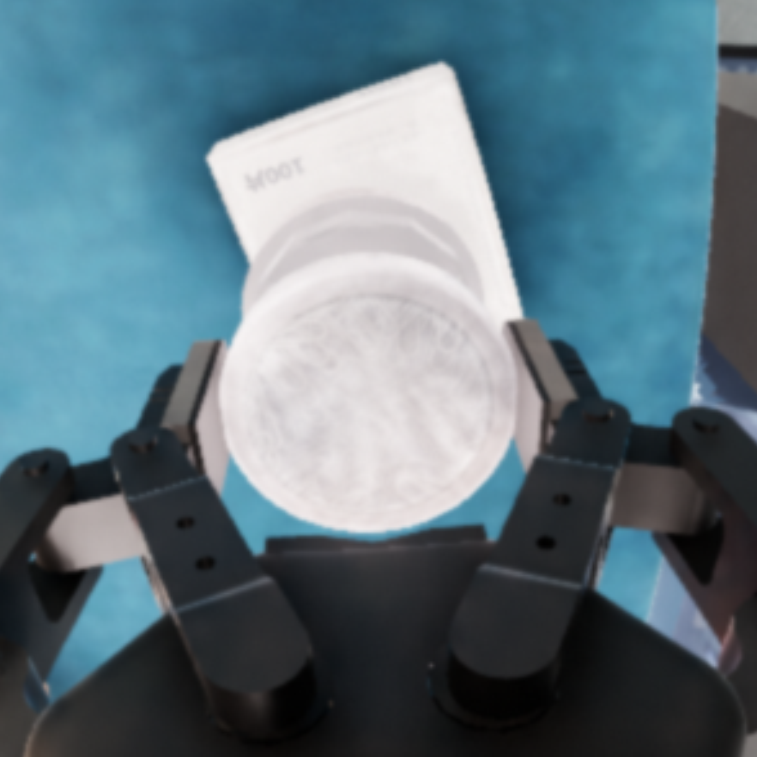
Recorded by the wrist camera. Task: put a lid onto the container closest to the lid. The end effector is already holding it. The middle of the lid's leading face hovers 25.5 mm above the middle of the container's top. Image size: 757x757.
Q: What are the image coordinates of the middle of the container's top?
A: (365, 328)
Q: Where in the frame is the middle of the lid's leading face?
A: (368, 391)
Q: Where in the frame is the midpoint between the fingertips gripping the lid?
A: (366, 371)
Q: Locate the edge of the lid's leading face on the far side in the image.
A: (380, 509)
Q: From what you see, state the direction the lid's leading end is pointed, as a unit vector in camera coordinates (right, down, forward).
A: [0.03, -0.36, 0.93]
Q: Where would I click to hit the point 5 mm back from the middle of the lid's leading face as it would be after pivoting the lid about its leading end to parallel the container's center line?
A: (369, 403)
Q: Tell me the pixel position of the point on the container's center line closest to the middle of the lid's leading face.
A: (371, 380)
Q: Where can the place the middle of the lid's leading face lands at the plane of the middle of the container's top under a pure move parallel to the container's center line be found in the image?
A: (363, 338)
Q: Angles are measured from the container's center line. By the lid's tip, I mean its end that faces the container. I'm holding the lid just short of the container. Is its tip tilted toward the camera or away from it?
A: Away from the camera.
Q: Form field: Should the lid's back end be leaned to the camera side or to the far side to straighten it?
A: The back end should be leaned 5° to the far side.
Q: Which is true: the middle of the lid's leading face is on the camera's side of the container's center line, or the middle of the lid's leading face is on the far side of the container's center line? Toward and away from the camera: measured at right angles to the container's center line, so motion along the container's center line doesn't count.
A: far side
